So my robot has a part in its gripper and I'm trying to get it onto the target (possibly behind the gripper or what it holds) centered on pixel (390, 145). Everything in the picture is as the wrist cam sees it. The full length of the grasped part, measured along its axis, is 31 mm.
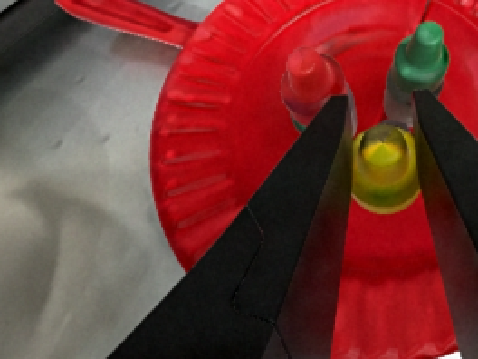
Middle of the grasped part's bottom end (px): (386, 174)
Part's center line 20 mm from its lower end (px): (384, 157)
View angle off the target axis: 13°
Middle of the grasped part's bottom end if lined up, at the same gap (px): (390, 138)
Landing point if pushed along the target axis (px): (386, 178)
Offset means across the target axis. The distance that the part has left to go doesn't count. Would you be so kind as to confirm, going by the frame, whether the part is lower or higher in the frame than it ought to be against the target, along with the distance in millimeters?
Lower, 9.9 mm
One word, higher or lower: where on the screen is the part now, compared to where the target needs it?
lower
